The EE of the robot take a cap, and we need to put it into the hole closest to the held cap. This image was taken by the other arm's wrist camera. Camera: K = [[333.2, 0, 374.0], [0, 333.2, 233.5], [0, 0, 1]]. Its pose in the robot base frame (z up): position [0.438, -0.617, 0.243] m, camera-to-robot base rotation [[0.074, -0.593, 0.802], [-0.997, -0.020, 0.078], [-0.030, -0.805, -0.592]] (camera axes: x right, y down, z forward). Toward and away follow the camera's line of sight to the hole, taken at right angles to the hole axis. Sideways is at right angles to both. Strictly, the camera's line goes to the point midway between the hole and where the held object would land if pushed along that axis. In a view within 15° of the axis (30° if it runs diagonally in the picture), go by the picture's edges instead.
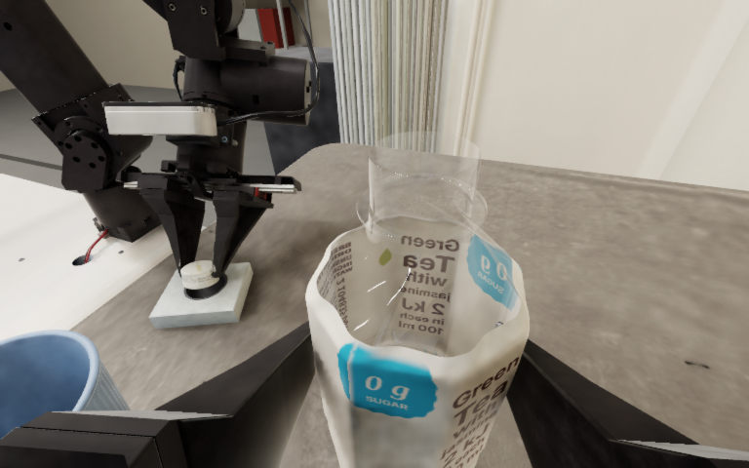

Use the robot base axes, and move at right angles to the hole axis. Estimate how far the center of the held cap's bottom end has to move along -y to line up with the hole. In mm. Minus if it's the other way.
2.2

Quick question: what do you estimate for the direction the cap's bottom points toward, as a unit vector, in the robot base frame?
[-0.28, 0.02, -0.96]

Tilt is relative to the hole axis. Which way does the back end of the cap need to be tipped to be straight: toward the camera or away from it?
The back end needs to be tipped toward the camera.

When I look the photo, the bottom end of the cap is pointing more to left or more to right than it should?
left

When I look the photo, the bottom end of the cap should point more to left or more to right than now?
right

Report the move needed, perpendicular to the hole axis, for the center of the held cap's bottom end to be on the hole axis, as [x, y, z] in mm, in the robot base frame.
[0.6, -2.2, 0.0]
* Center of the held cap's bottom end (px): (201, 281)
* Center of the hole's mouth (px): (206, 284)
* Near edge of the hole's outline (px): (211, 295)
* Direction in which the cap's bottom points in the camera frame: [-0.02, 0.94, 0.35]
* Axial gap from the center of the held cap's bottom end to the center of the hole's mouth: 5.1 mm
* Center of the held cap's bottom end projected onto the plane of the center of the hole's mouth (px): (203, 285)
